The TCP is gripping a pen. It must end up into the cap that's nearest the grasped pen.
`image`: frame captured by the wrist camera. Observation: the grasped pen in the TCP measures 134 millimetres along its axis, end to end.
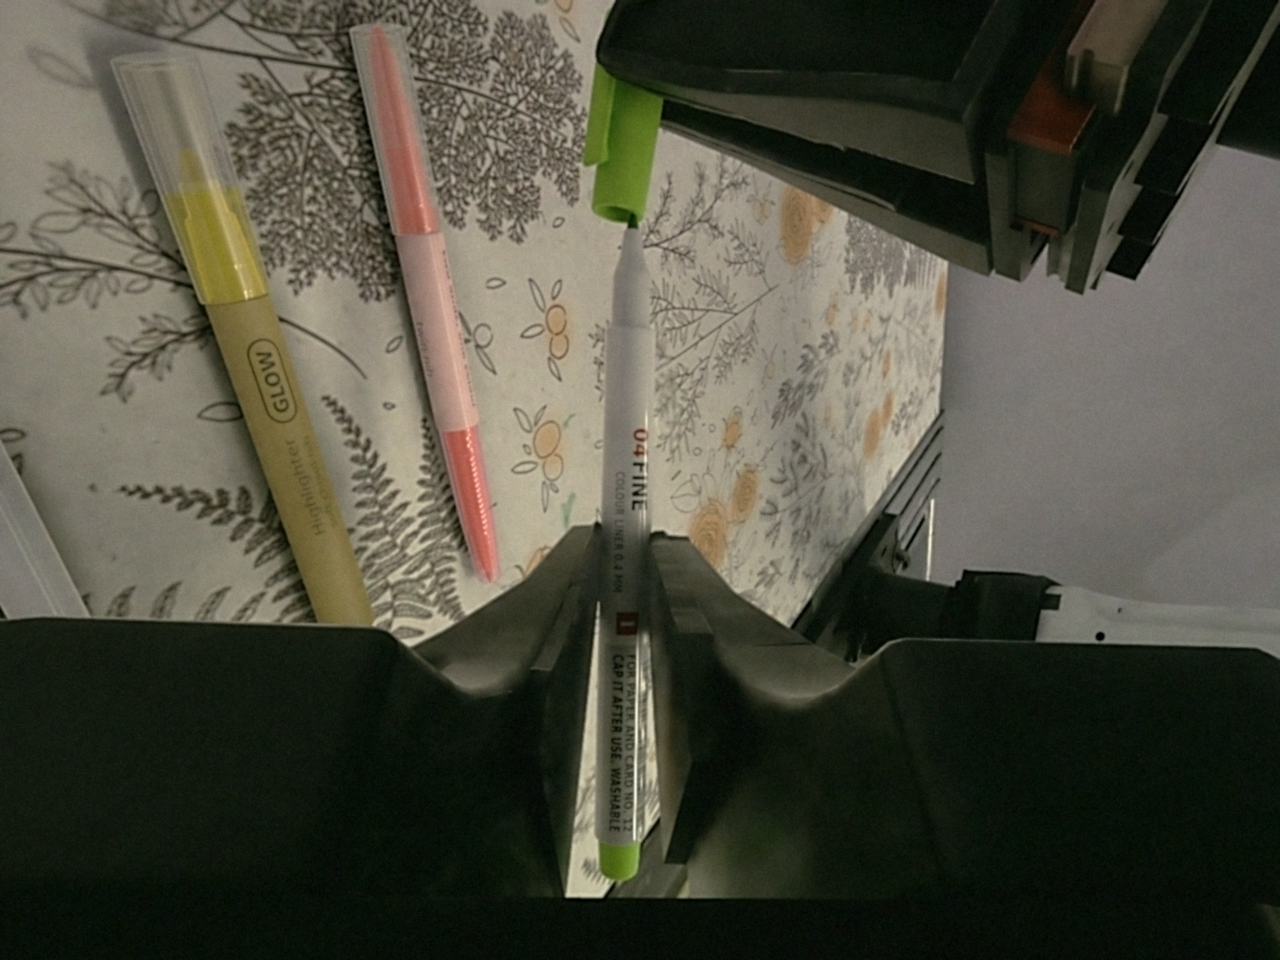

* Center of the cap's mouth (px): (617, 213)
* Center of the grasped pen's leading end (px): (633, 213)
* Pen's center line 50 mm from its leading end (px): (627, 461)
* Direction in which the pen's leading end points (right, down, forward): [0.02, -1.00, -0.02]
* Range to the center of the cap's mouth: 16.0 cm
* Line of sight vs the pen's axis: 71°
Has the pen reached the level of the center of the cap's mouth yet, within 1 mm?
Yes
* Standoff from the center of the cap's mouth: 0.5 mm
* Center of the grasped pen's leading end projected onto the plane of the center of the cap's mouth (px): (633, 210)
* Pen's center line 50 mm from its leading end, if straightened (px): (595, 458)
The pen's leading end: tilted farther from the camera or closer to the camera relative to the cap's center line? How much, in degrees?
Farther, 1°
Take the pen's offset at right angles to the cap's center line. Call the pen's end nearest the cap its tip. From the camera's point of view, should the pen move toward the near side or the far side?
Toward the far side.
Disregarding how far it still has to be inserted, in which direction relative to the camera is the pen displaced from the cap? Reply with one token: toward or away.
toward
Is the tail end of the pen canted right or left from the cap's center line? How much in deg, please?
Right, 8°
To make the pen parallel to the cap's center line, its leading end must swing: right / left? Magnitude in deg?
Right, 8°
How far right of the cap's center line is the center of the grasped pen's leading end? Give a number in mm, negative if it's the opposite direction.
3.1
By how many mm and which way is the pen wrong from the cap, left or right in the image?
3.1 mm right
